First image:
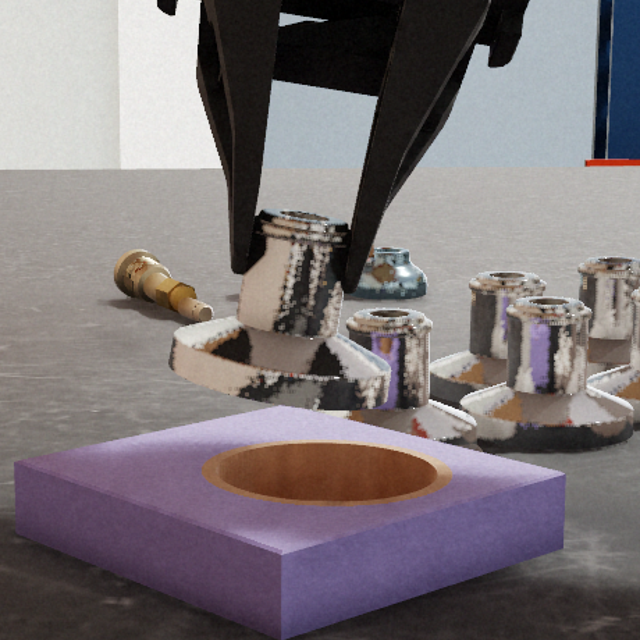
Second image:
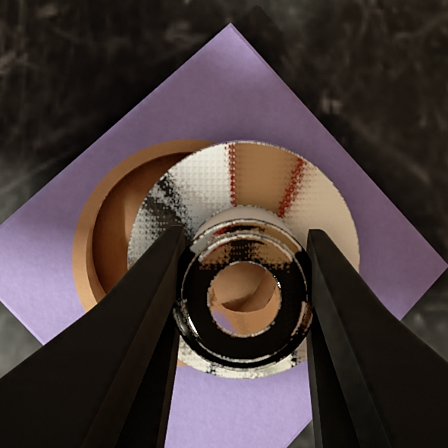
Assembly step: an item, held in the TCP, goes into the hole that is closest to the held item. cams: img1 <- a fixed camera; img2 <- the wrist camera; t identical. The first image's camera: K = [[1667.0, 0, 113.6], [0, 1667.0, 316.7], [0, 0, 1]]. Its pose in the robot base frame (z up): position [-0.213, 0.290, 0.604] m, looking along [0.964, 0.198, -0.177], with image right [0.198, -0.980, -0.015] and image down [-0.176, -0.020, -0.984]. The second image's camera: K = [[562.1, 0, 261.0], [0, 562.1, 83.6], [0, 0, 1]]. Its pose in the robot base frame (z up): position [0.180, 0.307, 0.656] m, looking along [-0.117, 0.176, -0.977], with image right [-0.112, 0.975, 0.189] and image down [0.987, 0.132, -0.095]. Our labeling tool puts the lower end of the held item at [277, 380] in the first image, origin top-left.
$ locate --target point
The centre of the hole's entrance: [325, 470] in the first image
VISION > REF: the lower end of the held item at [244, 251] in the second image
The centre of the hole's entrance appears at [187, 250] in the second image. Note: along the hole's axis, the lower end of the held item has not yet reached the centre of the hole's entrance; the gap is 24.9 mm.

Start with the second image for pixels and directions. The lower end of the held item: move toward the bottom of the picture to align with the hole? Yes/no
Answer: Yes
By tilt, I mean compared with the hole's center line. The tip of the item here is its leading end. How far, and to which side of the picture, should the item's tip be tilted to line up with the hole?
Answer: 9° to the left
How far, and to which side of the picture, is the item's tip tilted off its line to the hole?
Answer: 9° to the right
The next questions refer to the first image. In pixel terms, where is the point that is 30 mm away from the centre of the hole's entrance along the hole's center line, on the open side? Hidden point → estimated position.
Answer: [326, 357]
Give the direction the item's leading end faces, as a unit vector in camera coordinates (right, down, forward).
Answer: [-0.15, 0.97, 0.19]
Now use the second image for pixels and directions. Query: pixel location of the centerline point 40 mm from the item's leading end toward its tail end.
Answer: [243, 294]
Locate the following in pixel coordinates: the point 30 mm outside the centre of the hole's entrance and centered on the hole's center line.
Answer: [195, 274]
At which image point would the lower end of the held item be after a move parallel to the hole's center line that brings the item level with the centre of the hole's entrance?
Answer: [230, 234]
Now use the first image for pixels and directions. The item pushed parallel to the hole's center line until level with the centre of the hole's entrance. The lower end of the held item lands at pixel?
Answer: [276, 474]
